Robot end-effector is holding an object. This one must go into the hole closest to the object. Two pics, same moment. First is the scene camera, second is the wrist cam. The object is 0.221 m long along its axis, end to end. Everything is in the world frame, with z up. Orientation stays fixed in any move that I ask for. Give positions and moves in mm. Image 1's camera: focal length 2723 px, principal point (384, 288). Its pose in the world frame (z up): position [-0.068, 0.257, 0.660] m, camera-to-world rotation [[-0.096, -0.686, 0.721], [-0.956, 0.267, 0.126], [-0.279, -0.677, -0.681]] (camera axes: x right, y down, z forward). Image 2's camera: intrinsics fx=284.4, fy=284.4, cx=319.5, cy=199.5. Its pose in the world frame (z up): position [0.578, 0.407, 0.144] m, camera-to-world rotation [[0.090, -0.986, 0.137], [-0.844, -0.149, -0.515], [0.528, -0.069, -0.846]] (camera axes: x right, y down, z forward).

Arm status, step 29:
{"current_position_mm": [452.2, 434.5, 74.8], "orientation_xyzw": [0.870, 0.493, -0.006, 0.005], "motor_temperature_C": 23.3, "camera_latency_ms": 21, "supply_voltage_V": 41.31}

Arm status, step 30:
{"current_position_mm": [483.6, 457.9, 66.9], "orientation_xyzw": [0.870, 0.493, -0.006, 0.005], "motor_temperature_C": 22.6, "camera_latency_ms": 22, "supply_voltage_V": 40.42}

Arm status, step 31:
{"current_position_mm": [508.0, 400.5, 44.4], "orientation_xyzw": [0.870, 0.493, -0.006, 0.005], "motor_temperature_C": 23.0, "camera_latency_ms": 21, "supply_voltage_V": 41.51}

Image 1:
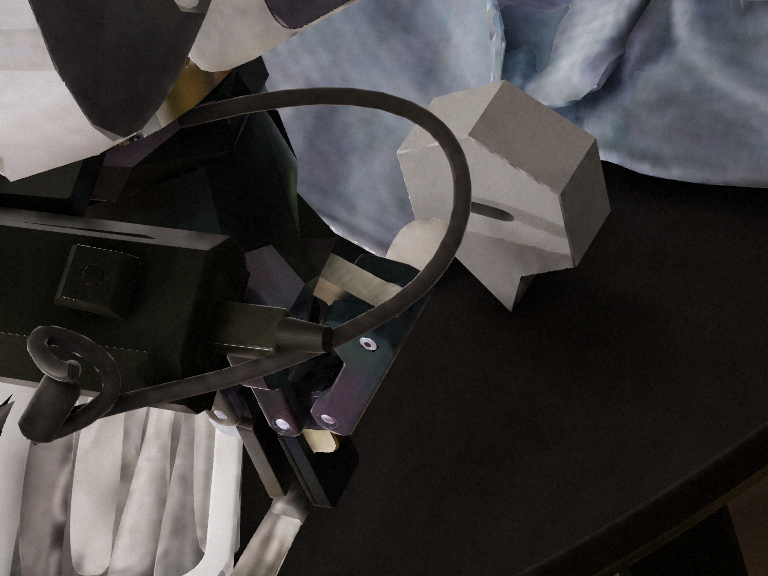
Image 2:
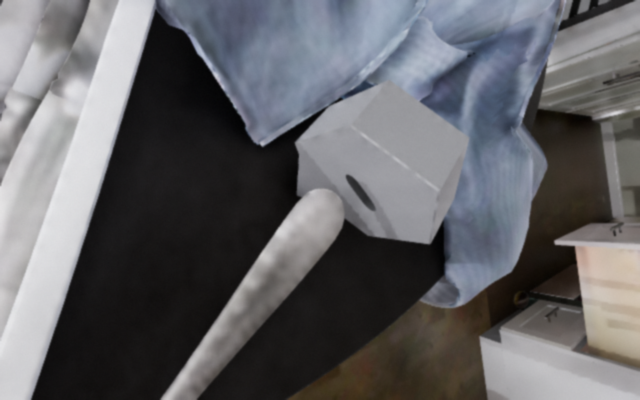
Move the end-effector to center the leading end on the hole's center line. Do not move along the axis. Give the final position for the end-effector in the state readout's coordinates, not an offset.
[501.7, 391.7, 38.8]
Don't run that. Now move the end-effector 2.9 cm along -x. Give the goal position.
[479.0, 400.5, 44.4]
